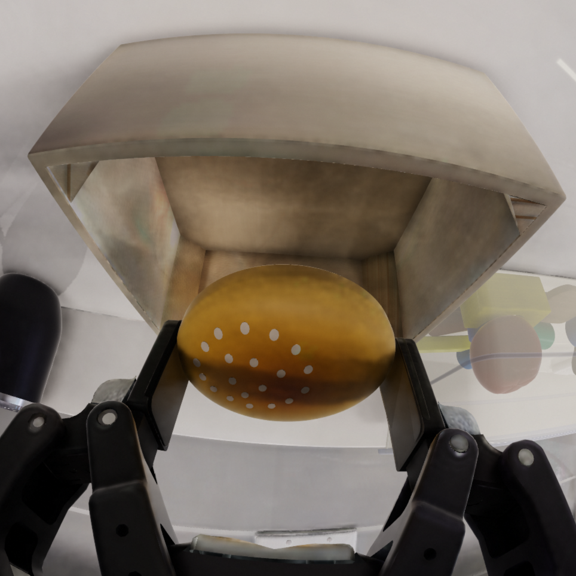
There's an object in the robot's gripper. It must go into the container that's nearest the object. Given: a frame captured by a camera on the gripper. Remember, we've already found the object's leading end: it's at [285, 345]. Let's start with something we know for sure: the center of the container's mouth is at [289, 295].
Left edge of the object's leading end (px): [185, 339]
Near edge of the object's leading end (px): [289, 261]
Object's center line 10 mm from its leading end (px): [284, 370]
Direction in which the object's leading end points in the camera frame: [0.07, -0.69, 0.72]
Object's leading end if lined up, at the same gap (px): [287, 347]
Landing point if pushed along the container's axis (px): [288, 293]

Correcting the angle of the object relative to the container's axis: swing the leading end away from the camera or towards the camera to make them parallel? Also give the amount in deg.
22° towards

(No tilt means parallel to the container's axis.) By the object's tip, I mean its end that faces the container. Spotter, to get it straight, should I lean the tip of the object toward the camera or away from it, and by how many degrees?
Toward the camera, 22°

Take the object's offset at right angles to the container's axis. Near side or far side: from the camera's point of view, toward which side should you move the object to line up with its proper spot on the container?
Far side

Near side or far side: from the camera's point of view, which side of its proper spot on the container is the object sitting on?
Near side
